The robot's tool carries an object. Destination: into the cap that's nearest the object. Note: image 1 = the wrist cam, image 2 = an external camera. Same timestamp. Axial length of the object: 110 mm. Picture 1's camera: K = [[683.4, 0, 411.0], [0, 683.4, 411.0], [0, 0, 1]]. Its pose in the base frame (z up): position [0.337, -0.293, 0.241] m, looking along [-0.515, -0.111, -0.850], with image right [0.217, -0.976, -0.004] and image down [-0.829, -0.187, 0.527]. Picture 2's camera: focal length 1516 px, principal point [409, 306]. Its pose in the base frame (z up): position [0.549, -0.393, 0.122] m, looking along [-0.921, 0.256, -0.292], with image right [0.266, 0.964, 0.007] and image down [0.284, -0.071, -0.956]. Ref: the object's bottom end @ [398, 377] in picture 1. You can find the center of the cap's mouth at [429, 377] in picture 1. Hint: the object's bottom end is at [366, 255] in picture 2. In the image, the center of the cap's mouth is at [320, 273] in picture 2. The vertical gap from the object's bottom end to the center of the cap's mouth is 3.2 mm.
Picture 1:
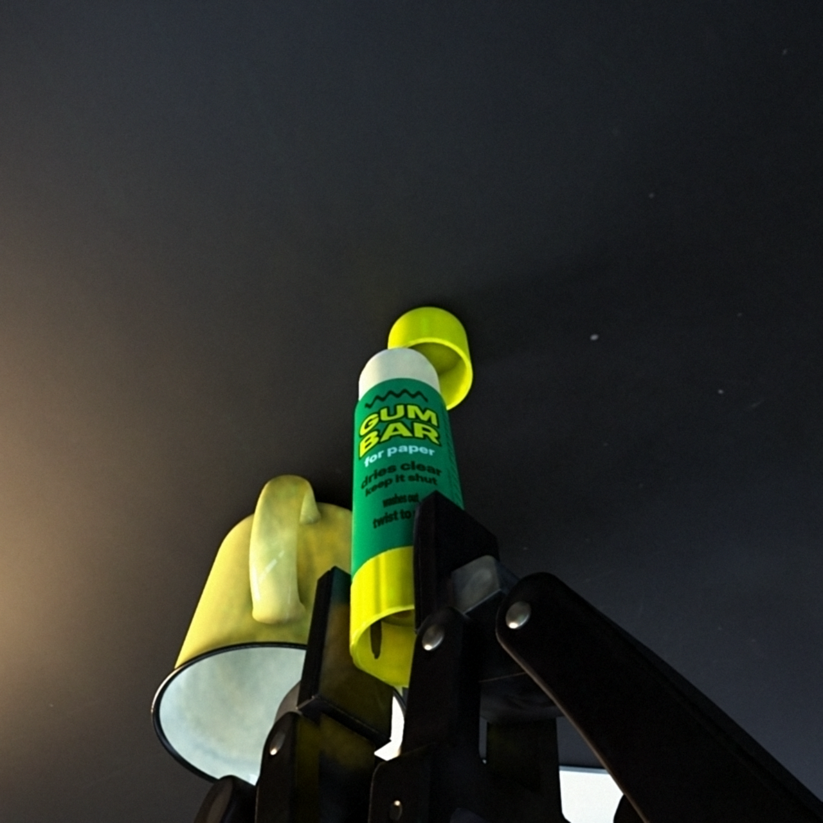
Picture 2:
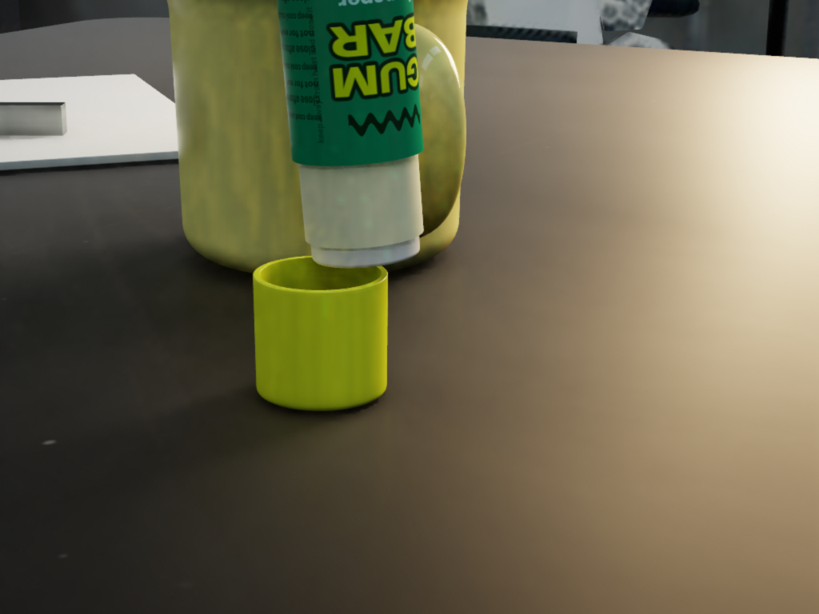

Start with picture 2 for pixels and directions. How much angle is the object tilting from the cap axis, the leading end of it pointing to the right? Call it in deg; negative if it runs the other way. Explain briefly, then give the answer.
Leading end at [366, 255]
50 mm back along its center line: [347, 35]
If it were straight, that would be at [365, 35]
The difference has a component of 17.9 px to the left
At about 4.56 px/mm, that's 17.9 / 4.56 = 3.9 mm
Its back end leans asin(3.9 / 50) = 4° that way, so its leading end points to the right
Answer: 4
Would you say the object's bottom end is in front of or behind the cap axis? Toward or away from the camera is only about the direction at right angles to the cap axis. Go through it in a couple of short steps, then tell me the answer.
Picture 2: leading end at [366, 255], cap at [320, 273]
Picture 1: leading end at [398, 377], cap at [429, 377]
Let g be the gap along the axis, d the offset away from picture 2's camera, and s the offset to the right in picture 2
s ≈ 10.4 mm
In picture 2 it looks 3.9 mm out along the axis: 0.96 g + 0.27 d = 3.9
In picture 1 it looks -0.4 mm out along the axis: 0.48 g + 0.77 d - 0.41 s = -0.4
Solving: g = 3.2 mm, d = 3.0 mm
Answer: behind
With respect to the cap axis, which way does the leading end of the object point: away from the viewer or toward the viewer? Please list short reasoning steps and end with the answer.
If it were straight, the object would be seen about 75° from end-on
It's seen about 77° from end-on
Its back end leans 77 - 75 = 2° away from the viewer, so its leading end points toward the viewer
Answer: toward
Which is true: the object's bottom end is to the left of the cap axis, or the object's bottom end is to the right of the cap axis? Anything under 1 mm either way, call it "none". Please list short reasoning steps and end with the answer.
Leading end at [366, 255], cap at [320, 273]
Gap along the axis ≈ 3.2 mm
Pushed straight in, it lands at [366, 269]
Its miss has a component of 45.8 px to the right
Scale that way ≈ 4.38 px/mm
Offset = 45.8 / 4.38 = 10.5 mm
Answer: right
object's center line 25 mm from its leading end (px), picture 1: [401, 419]
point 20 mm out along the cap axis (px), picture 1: [430, 406]
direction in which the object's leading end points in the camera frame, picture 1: [-0.05, -0.58, 0.82]
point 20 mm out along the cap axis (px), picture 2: [319, 186]
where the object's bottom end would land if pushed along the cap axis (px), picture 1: [398, 372]
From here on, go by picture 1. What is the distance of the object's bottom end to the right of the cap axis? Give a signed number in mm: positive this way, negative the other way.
-10.7
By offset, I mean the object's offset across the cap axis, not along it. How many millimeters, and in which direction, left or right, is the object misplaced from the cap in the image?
10.7 mm, left
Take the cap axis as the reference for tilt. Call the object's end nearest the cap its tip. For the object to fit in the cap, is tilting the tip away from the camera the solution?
Yes
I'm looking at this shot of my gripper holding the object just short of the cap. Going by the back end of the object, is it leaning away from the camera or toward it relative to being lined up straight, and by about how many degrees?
Away from the camera, 3°
